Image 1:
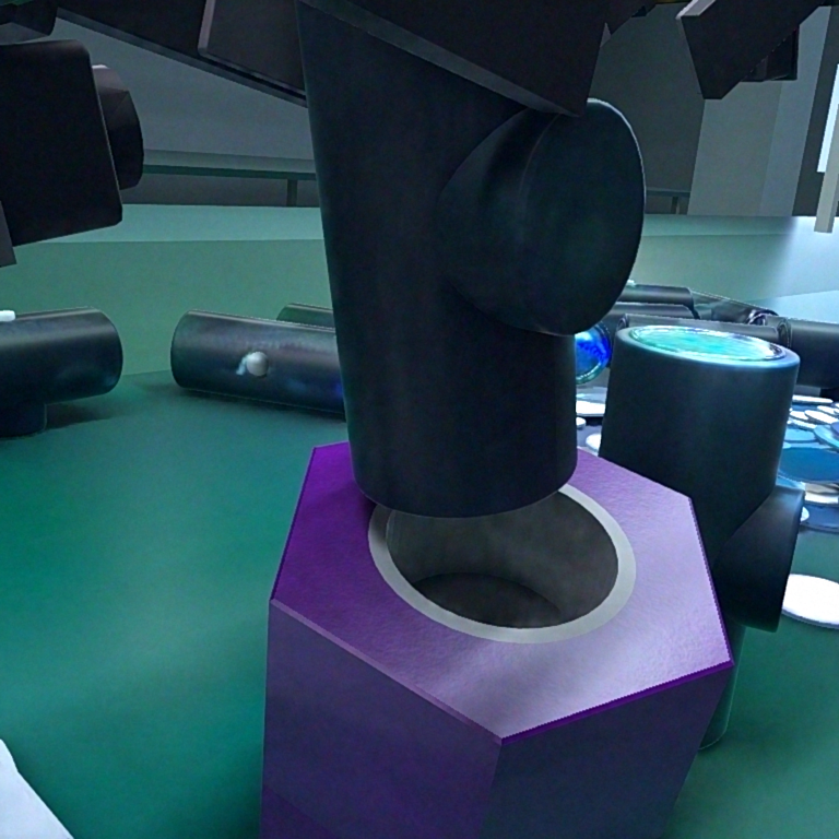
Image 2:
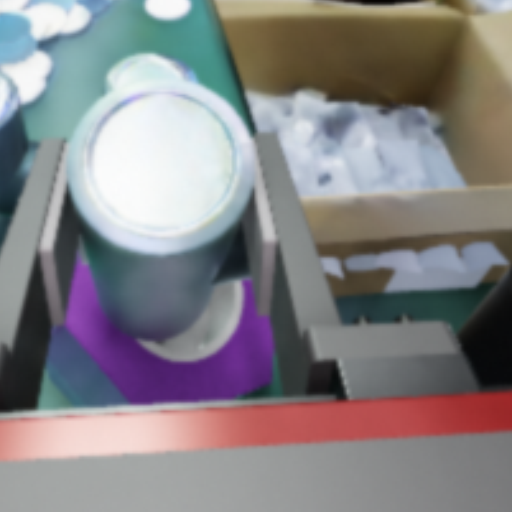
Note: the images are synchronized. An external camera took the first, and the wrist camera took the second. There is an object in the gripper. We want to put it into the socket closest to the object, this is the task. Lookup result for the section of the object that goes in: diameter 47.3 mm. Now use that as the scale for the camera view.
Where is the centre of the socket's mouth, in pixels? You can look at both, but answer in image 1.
(502,542)
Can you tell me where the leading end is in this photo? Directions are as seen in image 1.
(464,467)
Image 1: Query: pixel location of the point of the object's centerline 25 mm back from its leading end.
(456,357)
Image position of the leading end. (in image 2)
(155,274)
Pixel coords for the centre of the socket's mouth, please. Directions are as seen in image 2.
(181,284)
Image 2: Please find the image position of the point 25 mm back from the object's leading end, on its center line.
(156,256)
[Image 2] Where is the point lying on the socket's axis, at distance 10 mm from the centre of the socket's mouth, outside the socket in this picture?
(188,277)
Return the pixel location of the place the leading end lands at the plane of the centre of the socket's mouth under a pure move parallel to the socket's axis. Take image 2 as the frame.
(148,282)
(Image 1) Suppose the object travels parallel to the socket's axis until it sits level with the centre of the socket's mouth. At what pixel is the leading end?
(458,505)
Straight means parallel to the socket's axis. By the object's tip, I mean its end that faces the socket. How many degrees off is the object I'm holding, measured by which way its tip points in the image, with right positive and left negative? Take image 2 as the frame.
14°
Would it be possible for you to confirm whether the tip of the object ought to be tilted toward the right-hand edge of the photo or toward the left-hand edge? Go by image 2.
It ought to be tilted toward the left-hand edge.
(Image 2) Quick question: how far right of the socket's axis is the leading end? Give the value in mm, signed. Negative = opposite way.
-14
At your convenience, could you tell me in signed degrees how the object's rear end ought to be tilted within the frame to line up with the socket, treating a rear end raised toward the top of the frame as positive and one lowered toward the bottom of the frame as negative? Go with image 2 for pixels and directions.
+3°
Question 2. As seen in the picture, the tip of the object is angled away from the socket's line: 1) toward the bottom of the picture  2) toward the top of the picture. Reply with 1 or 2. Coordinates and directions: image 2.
2
